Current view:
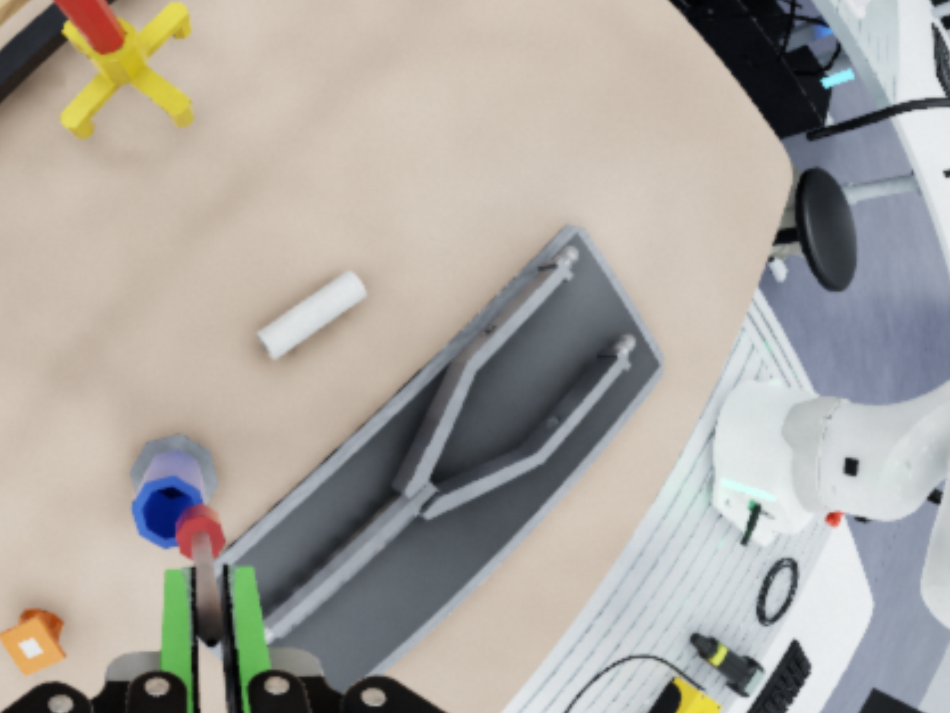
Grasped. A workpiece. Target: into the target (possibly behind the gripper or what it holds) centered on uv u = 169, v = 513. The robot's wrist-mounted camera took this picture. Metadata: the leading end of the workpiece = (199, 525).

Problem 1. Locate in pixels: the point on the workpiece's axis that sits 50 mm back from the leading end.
(203, 564)
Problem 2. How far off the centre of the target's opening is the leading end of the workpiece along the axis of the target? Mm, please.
Can't tell exactly from nearly end-on: roughly 0 to 23 mm. A look from the side would help.
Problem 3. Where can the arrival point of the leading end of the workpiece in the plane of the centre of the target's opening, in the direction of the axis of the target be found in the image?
(199, 524)
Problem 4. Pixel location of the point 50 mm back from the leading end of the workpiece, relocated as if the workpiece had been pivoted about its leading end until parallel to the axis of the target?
(202, 564)
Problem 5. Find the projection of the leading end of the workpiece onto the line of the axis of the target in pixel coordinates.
(168, 513)
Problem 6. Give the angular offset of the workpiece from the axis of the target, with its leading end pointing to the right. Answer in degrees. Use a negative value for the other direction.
0
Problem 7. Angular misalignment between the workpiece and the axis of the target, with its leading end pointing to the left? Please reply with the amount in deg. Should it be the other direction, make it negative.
0
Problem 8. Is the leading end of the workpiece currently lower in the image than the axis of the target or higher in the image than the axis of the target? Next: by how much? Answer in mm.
lower, 5.3 mm
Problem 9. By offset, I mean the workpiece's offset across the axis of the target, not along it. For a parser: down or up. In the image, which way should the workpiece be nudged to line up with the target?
up
